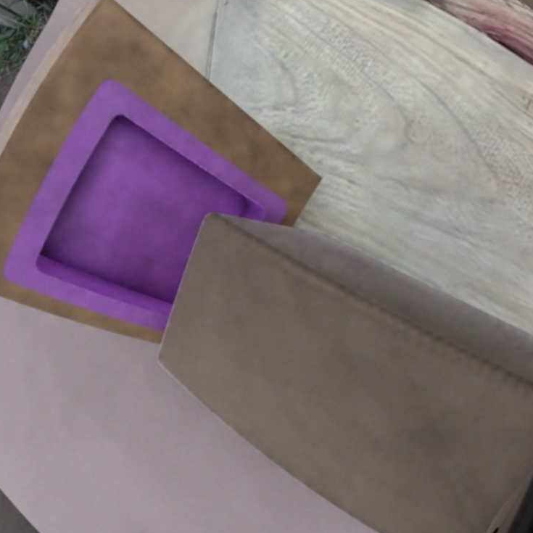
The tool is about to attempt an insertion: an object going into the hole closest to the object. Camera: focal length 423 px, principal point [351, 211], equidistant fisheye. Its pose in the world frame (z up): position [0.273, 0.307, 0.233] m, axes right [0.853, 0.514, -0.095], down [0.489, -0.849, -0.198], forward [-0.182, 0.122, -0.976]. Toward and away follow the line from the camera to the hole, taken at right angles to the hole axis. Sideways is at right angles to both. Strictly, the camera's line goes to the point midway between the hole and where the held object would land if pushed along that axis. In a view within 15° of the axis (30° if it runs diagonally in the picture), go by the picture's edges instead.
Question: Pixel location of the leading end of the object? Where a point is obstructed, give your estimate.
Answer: [247, 288]
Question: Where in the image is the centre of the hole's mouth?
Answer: [161, 236]
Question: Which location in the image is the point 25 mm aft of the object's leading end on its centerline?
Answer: [303, 324]
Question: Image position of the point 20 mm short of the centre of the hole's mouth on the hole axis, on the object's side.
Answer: [188, 263]
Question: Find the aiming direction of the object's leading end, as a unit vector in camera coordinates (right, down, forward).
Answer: [-0.82, -0.37, 0.43]
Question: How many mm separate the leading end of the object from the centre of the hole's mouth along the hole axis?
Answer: 16 mm
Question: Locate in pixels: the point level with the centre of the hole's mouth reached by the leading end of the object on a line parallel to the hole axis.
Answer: [223, 268]
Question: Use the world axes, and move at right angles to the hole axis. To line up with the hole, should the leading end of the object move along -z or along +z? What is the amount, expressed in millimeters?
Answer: 27 mm +z
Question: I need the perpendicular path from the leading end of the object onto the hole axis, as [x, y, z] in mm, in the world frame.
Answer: [-13.7, 1.0, 27.2]
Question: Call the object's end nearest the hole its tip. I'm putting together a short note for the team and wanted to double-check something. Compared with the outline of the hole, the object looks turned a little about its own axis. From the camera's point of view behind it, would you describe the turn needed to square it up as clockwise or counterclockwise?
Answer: Clockwise
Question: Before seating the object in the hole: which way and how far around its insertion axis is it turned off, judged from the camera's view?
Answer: counterclockwise 12°
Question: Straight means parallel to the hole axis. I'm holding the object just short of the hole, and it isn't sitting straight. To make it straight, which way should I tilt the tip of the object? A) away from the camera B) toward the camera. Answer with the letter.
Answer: A
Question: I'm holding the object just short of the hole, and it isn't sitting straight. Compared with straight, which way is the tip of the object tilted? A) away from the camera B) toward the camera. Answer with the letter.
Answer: B
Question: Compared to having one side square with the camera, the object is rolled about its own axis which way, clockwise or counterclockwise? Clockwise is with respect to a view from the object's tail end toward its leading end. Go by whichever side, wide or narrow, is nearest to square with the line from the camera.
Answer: counterclockwise
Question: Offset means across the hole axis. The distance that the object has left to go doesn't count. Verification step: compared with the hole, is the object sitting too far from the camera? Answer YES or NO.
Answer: YES
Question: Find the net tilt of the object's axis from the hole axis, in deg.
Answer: 11
